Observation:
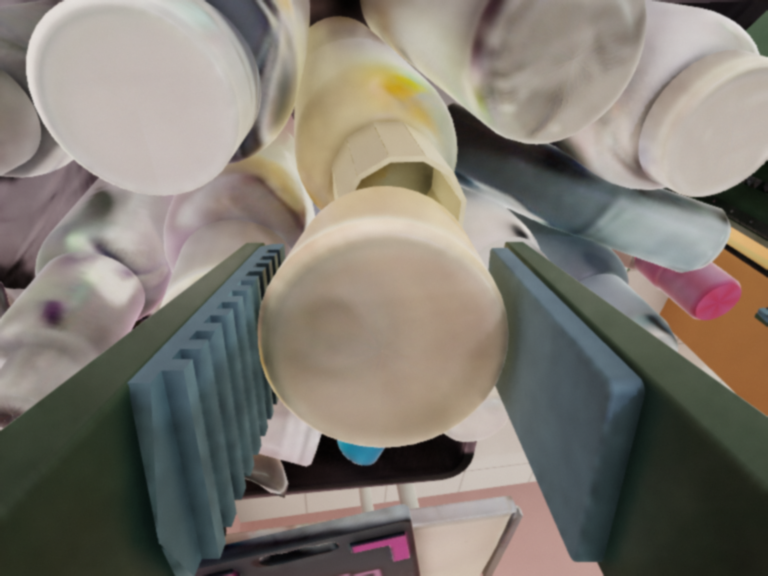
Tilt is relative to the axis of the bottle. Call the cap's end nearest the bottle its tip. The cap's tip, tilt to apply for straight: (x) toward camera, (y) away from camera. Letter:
x

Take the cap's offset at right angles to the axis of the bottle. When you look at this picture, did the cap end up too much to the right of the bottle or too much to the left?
left

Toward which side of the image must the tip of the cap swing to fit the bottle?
Left

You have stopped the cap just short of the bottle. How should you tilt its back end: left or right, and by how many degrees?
Right, 3.6°
